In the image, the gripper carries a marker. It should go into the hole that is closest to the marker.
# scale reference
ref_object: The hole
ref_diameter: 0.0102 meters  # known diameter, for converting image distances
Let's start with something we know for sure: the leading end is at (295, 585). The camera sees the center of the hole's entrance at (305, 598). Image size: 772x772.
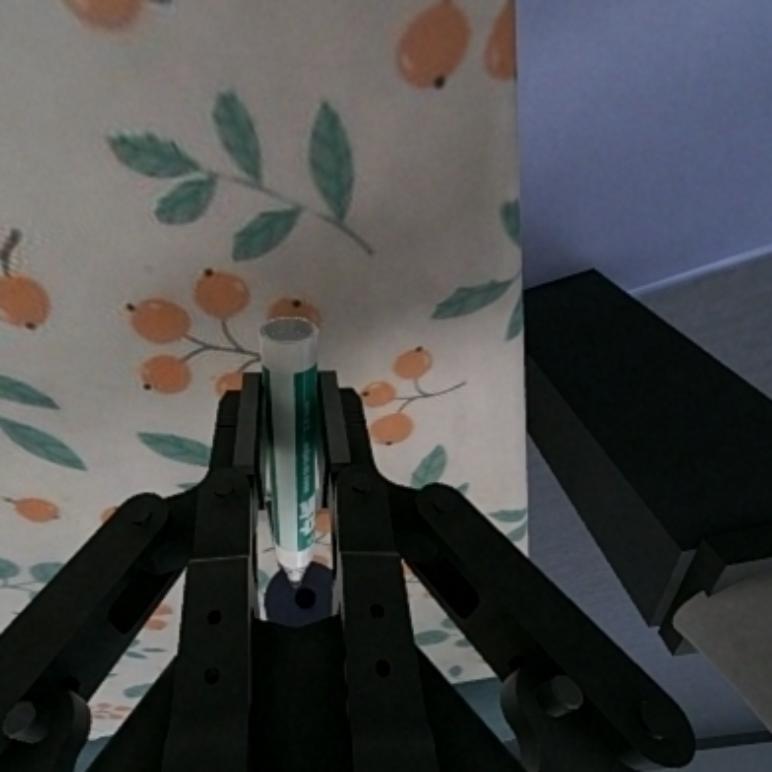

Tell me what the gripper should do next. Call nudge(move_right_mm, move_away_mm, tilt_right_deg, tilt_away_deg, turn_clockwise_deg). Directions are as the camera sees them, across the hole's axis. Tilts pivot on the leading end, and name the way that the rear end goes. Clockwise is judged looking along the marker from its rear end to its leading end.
nudge(4.1, -0.4, -1, -4, 0)
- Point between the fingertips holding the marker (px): (290, 407)
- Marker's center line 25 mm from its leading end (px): (294, 552)
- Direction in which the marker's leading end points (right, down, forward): [0.01, 0.80, 0.59]
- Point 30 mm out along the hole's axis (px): (303, 564)
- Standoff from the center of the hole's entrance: 12.1 mm
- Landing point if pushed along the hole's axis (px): (296, 597)
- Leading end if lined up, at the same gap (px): (304, 585)
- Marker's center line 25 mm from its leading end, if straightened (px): (293, 556)
